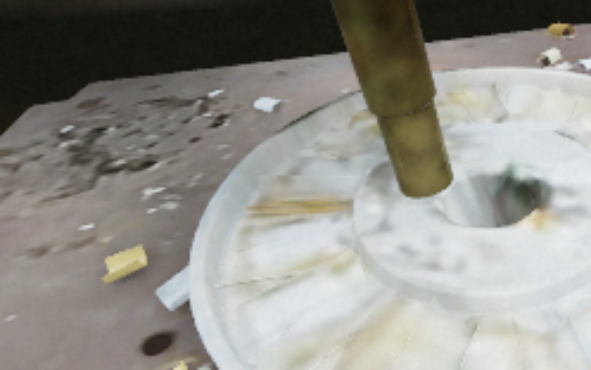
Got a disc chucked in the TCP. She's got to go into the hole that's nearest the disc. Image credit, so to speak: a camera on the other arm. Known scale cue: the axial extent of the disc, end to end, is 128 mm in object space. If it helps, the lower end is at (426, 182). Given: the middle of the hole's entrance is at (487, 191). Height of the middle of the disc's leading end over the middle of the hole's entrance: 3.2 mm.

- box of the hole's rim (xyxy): [435, 161, 540, 226]
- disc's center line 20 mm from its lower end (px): (404, 107)
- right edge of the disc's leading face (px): (453, 177)
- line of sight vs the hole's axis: 52°
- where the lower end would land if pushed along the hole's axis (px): (428, 193)

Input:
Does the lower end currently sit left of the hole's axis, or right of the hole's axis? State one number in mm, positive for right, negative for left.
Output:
-14

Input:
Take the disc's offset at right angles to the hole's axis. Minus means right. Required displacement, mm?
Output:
-14 mm

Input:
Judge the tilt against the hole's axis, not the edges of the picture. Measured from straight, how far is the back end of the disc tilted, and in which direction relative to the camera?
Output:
5°, away from the camera

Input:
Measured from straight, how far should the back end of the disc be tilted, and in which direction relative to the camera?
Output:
5°, toward the camera

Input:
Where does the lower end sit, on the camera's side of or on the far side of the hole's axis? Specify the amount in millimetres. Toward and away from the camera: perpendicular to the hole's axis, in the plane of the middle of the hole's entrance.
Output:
1 mm to the far side

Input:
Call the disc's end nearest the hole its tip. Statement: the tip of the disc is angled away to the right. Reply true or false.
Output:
true

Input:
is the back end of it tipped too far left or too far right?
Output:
left
